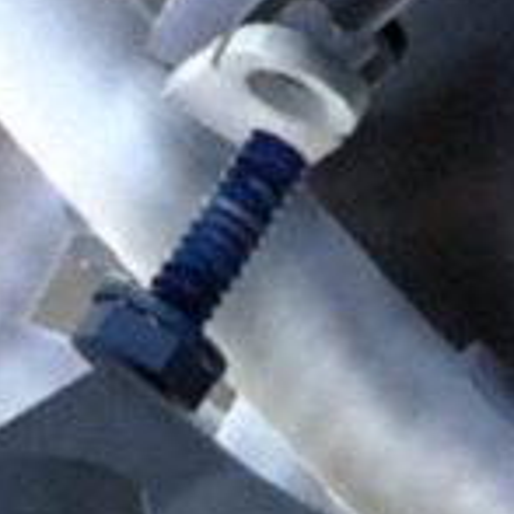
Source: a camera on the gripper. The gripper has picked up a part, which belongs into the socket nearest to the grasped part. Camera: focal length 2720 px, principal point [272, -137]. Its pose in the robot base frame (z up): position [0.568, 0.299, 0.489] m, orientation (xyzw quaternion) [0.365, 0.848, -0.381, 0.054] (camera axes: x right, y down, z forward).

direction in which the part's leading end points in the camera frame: [0.53, -0.75, 0.40]
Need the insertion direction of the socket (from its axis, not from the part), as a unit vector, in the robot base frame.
[-0.90, -0.43, -0.02]
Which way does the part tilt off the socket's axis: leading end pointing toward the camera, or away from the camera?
toward
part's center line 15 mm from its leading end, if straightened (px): [199, 312]
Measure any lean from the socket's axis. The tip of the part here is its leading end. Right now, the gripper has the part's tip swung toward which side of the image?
Right
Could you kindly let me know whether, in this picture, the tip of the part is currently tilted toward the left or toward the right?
The tip is tilted toward the right.
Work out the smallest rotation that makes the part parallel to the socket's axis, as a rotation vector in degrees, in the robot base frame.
[0, 0, 8]
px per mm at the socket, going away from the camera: 5.2
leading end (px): [279, 150]
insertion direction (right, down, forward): [0.41, -0.78, 0.48]
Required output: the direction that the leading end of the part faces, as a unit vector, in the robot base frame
[-0.95, -0.30, -0.02]
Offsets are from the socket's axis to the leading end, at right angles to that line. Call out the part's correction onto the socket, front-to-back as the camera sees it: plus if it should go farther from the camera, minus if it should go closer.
-1.7 mm
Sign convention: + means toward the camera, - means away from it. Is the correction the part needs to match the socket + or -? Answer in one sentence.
The correction is +.
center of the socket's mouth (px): [286, 95]
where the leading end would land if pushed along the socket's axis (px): [299, 111]
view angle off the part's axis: 71.4°
